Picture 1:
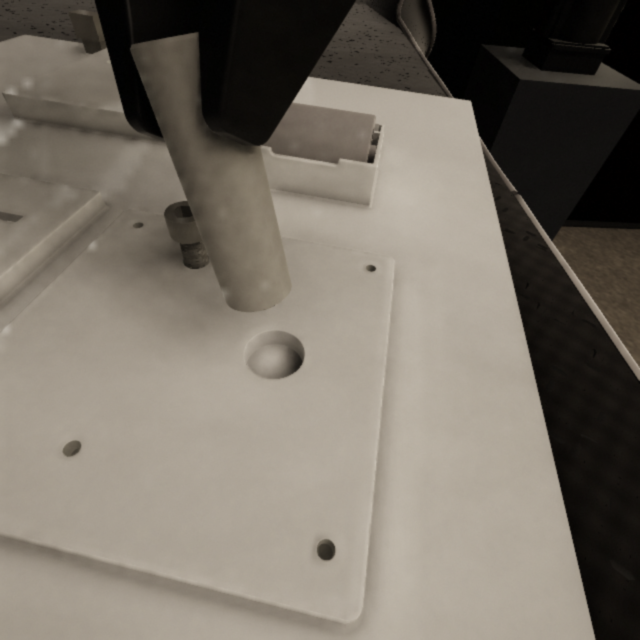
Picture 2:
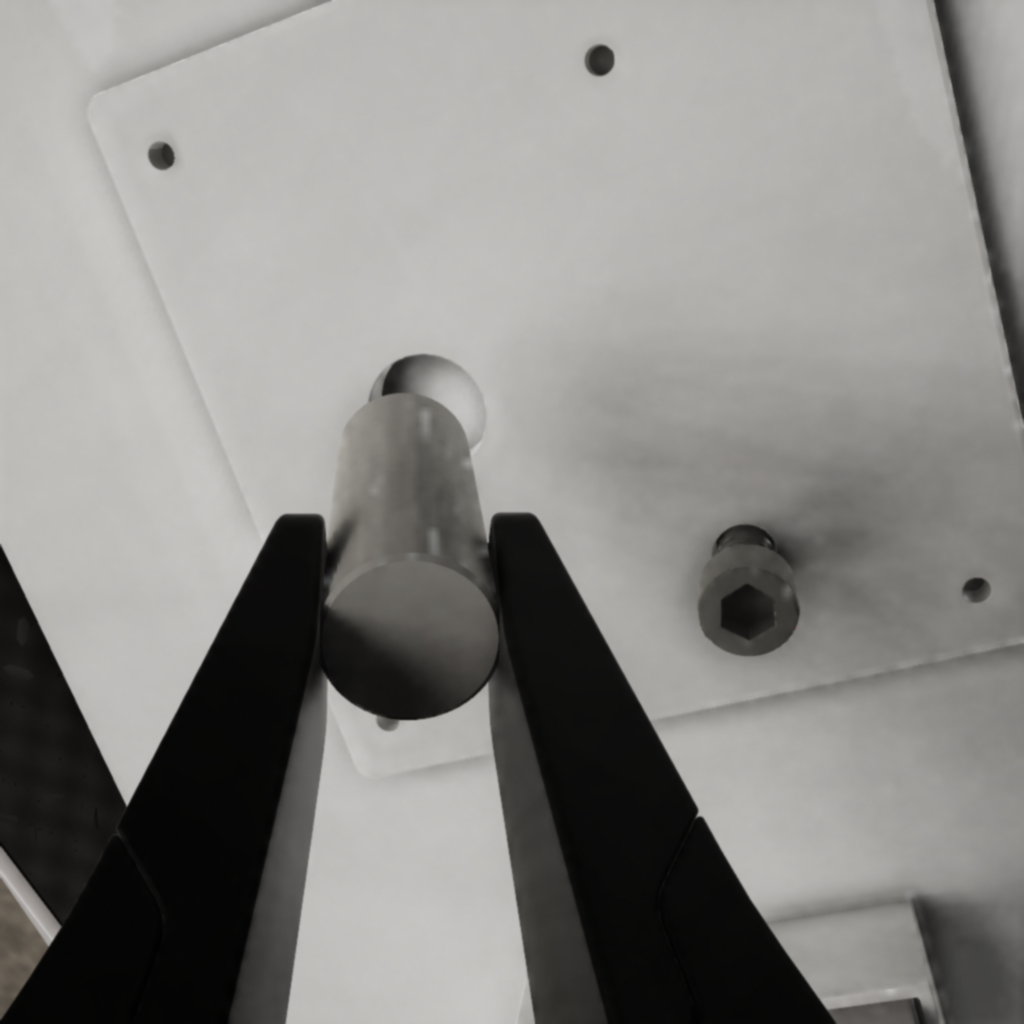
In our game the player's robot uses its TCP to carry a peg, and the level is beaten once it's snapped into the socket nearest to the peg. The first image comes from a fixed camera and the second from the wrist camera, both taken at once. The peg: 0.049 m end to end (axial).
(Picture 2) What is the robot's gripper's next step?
Tilt the peg's tail end 15.0° to the left, pivoting on its leading end. Move the peg 2.8 mm to the left and 1.5 mm toward the bottom of the picture. Then push it straight in.
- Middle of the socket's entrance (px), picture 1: (274, 353)
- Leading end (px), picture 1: (259, 292)
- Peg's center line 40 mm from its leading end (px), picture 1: (201, 102)
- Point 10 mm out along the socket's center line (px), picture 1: (273, 330)
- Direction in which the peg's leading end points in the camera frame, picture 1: [0.14, 0.76, 0.63]
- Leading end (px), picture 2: (403, 454)
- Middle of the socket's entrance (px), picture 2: (427, 414)
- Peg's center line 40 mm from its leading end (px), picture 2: (408, 595)
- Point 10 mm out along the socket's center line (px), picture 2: (410, 433)
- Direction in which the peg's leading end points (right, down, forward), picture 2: [-0.09, -0.37, 0.92]
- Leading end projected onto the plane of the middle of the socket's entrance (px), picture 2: (446, 404)
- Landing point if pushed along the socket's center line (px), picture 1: (263, 352)
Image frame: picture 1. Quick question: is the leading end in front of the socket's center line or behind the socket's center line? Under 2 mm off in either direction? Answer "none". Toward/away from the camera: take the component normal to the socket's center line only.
none
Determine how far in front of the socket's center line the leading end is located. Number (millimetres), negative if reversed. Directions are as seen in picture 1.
-0.5
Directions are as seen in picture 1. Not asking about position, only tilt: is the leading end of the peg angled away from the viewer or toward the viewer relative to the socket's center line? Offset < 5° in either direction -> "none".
Toward
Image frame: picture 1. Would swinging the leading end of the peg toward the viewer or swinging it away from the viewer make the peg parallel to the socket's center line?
Away
